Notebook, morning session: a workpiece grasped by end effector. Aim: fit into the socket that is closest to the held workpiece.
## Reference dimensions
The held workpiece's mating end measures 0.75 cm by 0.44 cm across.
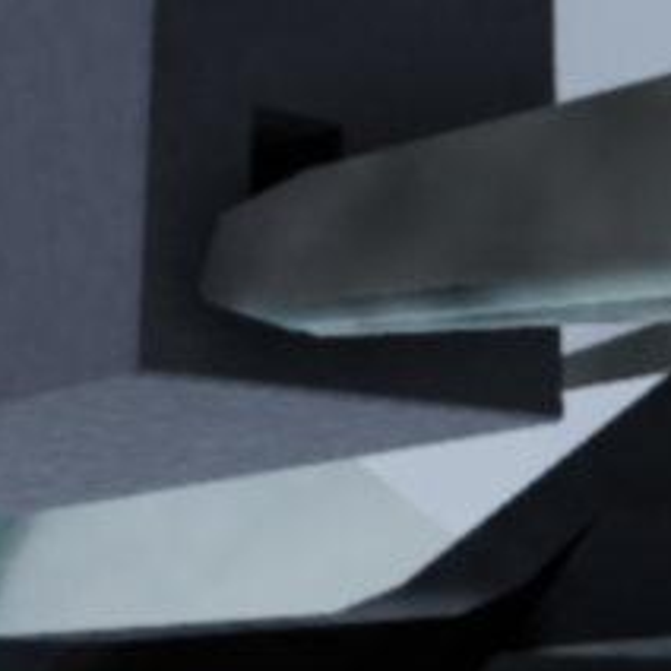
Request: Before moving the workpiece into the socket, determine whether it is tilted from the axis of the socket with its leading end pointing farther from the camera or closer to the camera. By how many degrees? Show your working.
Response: If it were straight, the workpiece would be seen about 38° from end-on
It's seen about 30° from end-on
Its rear end leans 38 - 30 = 8° closer to the camera, so its leading end points farther from the camera
Answer: farther, 8°

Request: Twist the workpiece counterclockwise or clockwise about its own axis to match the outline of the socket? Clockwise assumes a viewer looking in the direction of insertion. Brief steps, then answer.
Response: Across its leading end, its midline runs from (218, 314) to (246, 218)
Matched to the socket, that would run from (228, 316) to (236, 216)
So it's rolled about 13° clockwise
Answer: counterclockwise

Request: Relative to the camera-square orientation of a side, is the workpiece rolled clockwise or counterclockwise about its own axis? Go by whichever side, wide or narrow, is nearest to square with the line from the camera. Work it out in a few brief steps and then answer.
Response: Across its leading end, its midline runs from (218, 314) to (246, 218)
Square to the camera, that would run from (238, 316) to (226, 216)
So it's rolled about 27° clockwise
Answer: clockwise

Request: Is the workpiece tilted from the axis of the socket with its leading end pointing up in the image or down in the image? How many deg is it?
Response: up, 3°

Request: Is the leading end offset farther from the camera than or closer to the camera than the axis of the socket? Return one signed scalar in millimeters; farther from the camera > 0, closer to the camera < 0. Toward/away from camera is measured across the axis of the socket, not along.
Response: -5.8
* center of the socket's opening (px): (296, 203)
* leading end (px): (232, 266)
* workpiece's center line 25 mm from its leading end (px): (588, 213)
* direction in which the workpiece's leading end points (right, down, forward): [-0.62, 0.22, 0.75]
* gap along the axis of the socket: 1.7 mm
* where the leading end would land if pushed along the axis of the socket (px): (209, 272)
